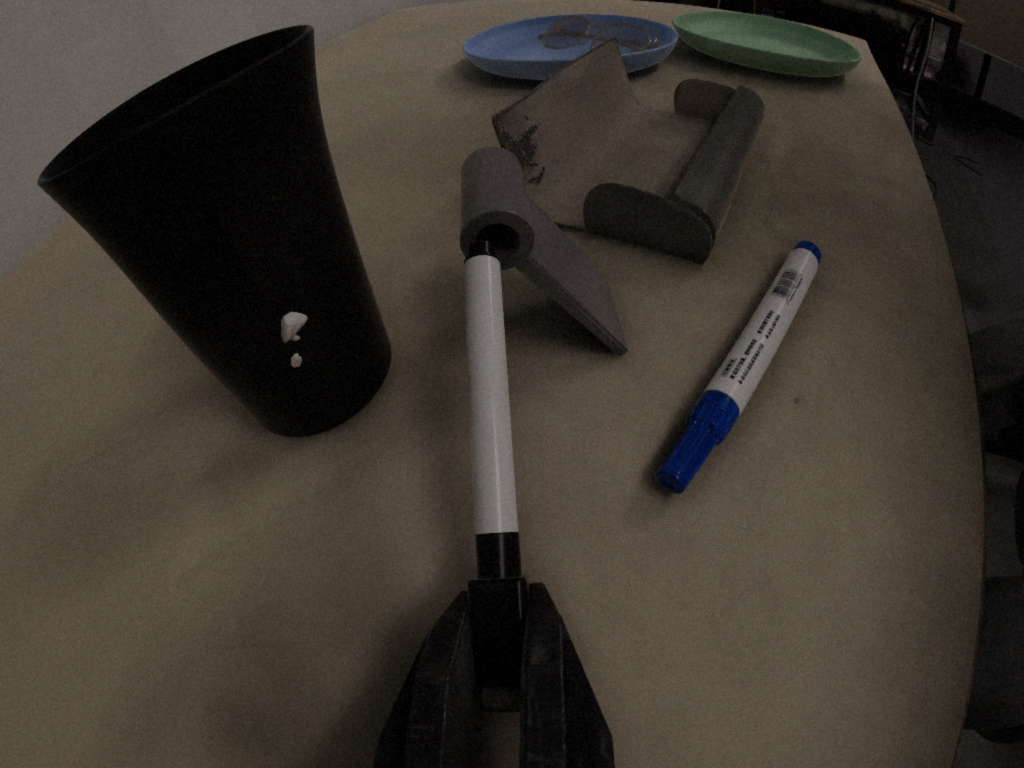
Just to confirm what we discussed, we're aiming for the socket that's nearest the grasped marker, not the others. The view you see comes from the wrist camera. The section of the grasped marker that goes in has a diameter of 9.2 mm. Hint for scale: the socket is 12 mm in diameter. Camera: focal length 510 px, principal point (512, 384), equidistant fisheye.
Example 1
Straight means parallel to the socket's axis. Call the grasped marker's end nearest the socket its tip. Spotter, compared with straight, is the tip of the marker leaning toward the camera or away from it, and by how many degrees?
Toward the camera, 21°

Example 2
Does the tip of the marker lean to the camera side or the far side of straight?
It leans to the camera side, by 21°.

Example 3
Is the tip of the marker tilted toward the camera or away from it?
toward

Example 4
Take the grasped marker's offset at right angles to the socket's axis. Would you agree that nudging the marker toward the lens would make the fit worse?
Yes

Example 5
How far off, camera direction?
1.2 mm too close to the camera.

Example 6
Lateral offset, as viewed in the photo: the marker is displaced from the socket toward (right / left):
Left

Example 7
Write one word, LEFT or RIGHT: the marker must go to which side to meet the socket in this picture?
RIGHT
